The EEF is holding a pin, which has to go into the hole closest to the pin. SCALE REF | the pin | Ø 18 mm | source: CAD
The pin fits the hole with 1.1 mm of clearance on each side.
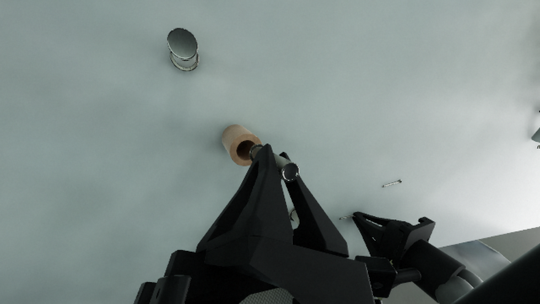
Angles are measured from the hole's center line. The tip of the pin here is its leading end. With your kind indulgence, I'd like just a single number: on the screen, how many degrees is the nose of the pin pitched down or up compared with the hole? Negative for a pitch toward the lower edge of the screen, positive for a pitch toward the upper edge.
-7°

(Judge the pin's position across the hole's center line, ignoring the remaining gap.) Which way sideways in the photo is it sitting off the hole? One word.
right

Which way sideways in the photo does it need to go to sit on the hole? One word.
left

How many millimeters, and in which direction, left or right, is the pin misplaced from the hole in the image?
6.8 mm, right
